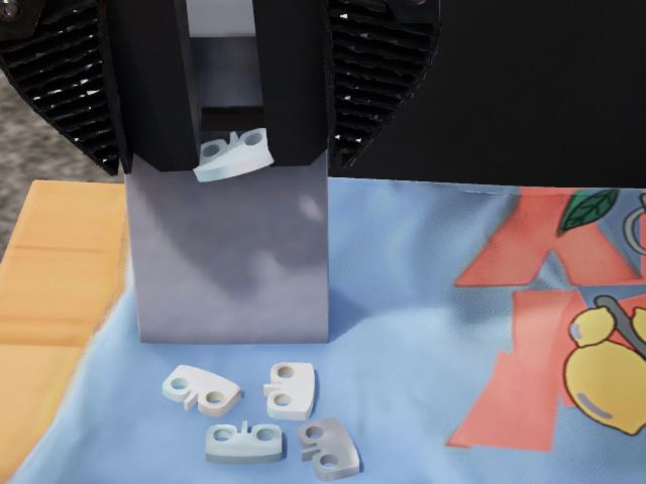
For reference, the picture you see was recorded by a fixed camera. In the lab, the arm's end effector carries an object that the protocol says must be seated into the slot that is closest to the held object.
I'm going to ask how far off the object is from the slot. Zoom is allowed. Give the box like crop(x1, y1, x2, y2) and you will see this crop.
crop(140, 50, 330, 240)
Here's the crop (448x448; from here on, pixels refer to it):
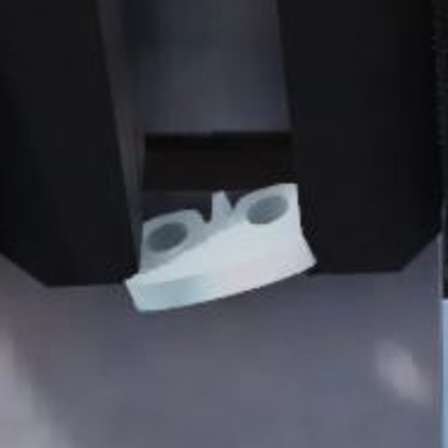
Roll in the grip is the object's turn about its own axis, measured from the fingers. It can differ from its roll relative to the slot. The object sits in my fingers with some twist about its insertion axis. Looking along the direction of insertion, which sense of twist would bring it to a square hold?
Clockwise
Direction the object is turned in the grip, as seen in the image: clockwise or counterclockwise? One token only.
counterclockwise
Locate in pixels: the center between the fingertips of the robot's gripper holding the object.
(223, 241)
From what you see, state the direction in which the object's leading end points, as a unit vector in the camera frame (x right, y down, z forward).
[0.00, -0.64, 0.77]
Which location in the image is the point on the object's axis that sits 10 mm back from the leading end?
(221, 268)
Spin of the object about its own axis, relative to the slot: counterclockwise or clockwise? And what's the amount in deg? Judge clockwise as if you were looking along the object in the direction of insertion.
counterclockwise, 17 degrees
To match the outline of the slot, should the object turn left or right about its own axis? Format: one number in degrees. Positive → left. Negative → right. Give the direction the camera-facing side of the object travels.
-17
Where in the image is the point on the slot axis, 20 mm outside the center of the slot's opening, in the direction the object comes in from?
(242, 276)
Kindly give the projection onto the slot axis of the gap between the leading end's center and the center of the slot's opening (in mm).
8.0 mm
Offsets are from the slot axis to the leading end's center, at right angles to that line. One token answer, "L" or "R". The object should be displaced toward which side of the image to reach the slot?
R
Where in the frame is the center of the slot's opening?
(248, 161)
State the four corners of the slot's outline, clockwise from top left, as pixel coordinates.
(137, 133), (357, 130), (359, 188), (141, 191)
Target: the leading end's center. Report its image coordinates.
(225, 205)
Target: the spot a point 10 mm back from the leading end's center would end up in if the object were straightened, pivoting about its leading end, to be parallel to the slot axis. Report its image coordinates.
(221, 263)
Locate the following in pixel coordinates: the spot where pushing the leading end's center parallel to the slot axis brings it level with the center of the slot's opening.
(227, 160)
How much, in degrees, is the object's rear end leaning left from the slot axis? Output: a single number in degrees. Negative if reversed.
0
